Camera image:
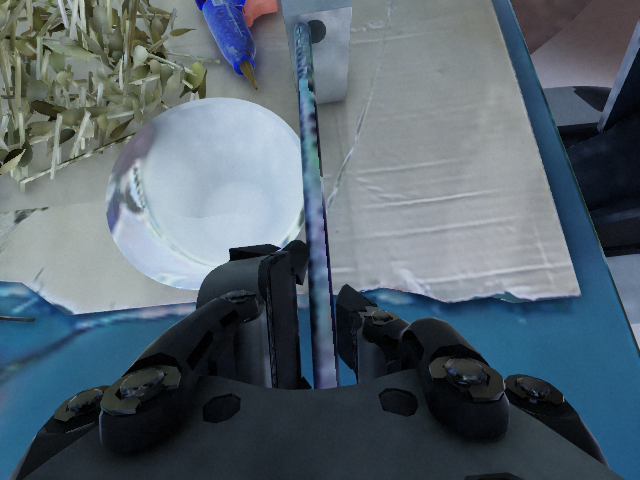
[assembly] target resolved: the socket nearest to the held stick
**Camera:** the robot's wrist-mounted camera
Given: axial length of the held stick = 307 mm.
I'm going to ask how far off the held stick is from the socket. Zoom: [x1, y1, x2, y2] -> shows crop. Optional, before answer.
[250, 0, 350, 100]
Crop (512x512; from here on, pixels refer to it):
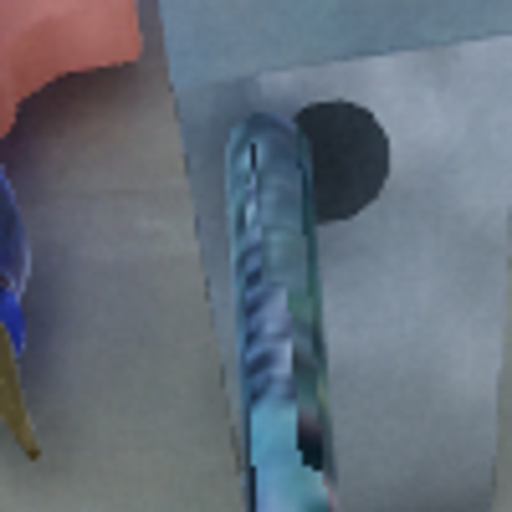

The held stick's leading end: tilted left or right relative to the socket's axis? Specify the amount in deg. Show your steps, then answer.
Leading end at [268, 156]
50 mm back along its center line: [291, 493]
If it were straight, that would be at [321, 505]
The difference has a component of 27.5 px left
At about 9.07 px/mm, that's 27.5 / 9.07 = 3.0 mm
Its rear end leans asin(3.0 / 50) = 3° that way, so its leading end points right
Final answer: Right, 3°

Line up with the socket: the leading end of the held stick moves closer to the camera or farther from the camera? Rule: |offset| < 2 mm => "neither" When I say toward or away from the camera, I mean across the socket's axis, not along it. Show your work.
Leading end at [268, 156], socket at [329, 164]
Gap along the axis ≈ 0.7 mm
Pushed straight in, it lands at [267, 152]
Its miss has a component of 25.7 px closer to the camera
Scale that way ≈ 8.19 px/mm
Offset = 25.7 / 8.19 = 3.1 mm
Final answer: Farther

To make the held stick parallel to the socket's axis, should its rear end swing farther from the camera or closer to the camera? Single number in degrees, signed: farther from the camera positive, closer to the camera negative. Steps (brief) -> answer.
Leading end at [268, 156]
50 mm back along its center line: [291, 493]
If it were straight, that would be at [321, 505]
The difference has a component of 16.3 px closer to the camera
At about 6.83 px/mm, that's 16.3 / 6.83 = 2.4 mm
Its rear end leans asin(2.4 / 50) = 3° that way, so its leading end points farther from the camera
Final answer: 3

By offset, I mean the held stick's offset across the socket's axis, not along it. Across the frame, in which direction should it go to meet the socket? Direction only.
right

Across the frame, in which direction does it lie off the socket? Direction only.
left

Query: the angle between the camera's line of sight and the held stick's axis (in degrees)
36°

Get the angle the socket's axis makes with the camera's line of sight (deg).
39°

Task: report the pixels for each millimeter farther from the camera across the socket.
8.1

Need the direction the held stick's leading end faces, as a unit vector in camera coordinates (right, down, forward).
[-0.07, -0.96, 0.28]

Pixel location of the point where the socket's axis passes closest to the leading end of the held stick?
[330, 169]

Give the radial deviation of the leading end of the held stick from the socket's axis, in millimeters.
7.8 mm
